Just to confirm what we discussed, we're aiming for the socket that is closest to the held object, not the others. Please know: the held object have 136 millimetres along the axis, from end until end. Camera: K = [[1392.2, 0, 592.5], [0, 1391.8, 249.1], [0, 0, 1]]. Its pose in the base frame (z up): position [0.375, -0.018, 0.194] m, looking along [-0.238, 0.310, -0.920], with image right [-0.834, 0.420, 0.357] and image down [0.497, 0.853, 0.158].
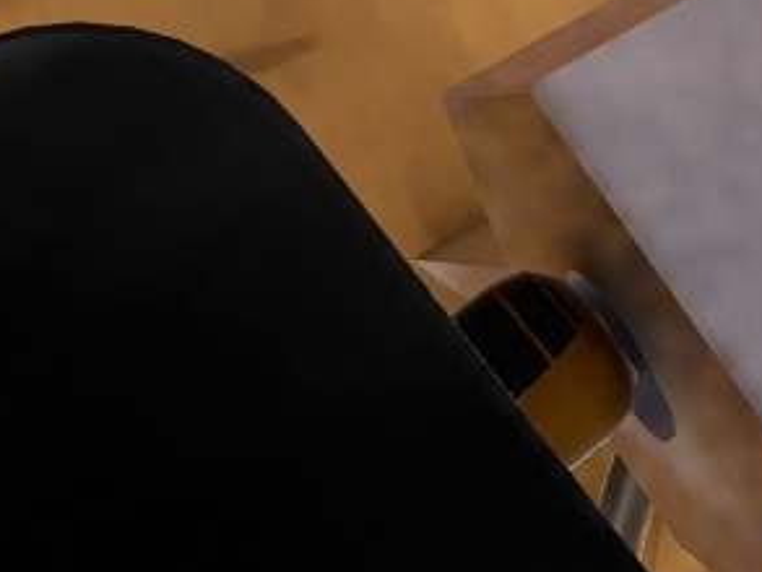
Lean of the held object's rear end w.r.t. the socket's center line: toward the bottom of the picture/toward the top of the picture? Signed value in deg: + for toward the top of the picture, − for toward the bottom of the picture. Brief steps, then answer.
Leading end at (603, 321)
10 mm back along its center line: (505, 398)
If it were straight, that would be at (498, 385)
The difference has a component of 15.1 px toward the bottom of the picture
At about 12.59 px/mm, that's 15.1 / 12.59 = 1.2 mm
Its rear end leans asin(1.2 / 10) = 7° that way, so its leading end points toward the top of the picture
Answer: -7

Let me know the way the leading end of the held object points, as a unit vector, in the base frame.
[-0.98, -0.16, 0.08]

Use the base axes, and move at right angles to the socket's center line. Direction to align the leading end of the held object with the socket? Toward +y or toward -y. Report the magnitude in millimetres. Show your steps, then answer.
Move toward the bottom of the picture ≈ 3.2 mm, along [0.00, 0.93, 0.38]
Move away from the viewer ≈ 5.0 mm, along [0.00, 0.38, -0.93]
y: 3.2 × 0.93 + 5.0 × 0.38 = 4.9 mm
Answer: +y, 4.9 mm

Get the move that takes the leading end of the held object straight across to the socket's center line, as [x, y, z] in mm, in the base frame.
[0.0, 4.9, -3.4]

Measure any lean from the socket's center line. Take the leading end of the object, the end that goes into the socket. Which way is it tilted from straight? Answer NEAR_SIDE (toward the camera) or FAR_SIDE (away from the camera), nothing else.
NEAR_SIDE

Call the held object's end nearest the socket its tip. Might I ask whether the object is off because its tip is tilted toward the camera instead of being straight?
Yes

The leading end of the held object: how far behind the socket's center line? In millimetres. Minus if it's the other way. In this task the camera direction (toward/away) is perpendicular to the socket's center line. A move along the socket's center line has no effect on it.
-5.0

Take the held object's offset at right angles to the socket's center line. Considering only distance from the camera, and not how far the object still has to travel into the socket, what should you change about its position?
Move it farther from the camera

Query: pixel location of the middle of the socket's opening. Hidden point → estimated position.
(618, 357)

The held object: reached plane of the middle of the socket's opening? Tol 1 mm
Yes

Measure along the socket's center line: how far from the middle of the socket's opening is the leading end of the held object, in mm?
0.6 mm

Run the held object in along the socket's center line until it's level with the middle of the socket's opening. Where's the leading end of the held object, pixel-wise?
(609, 317)
